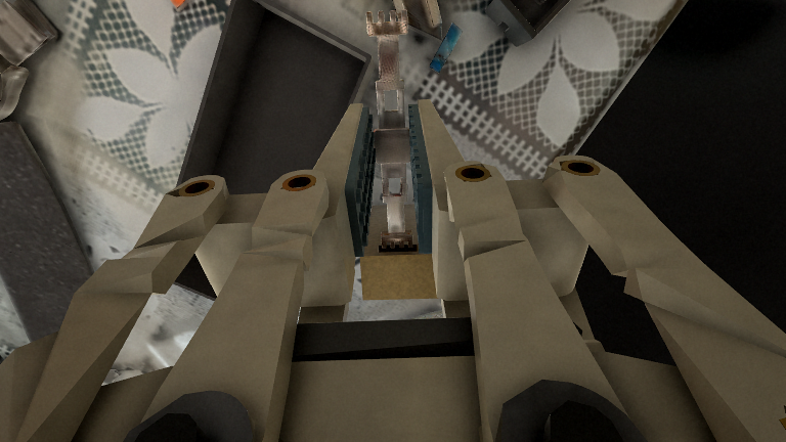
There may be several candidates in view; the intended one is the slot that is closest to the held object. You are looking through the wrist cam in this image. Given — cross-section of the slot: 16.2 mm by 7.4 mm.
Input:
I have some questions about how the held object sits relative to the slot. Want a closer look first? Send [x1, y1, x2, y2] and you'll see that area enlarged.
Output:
[330, 150, 480, 300]
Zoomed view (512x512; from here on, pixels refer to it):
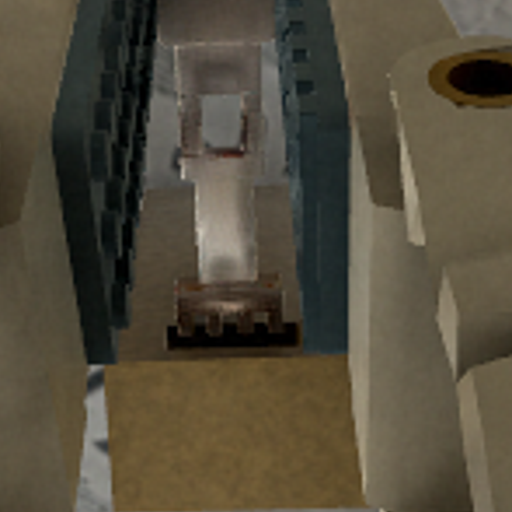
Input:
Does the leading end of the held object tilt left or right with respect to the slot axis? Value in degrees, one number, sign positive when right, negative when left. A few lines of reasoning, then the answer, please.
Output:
Leading end at (230, 329)
30 mm back along its center line: (219, 85)
If it were straight, that would be at (222, 76)
The difference has a component of 2.9 px left
At about 9.14 px/mm, that's 2.9 / 9.14 = 0.3 mm
Its tail end leans asin(0.3 / 30) = 1° that way, so its leading end points right
Answer: +1
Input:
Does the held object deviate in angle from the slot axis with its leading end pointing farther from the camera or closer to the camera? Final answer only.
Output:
farther
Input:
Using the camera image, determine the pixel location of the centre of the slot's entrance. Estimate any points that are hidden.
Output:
(232, 335)
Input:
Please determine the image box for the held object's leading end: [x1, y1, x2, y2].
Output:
[178, 319, 283, 338]
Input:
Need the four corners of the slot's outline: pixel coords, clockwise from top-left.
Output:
(165, 325), (298, 321), (301, 345), (162, 349)
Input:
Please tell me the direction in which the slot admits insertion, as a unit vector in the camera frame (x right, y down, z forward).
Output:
[0.03, 0.95, 0.32]
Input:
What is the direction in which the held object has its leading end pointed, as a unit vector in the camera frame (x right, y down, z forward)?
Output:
[0.04, 0.90, 0.43]
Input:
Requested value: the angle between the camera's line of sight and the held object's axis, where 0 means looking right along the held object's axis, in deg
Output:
60°
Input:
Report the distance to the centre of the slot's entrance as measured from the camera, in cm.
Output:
14.1 cm
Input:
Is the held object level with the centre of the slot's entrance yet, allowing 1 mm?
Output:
yes
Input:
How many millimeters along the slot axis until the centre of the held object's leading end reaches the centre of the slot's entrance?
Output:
0.9 mm
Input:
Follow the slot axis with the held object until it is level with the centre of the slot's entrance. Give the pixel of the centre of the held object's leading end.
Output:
(230, 335)
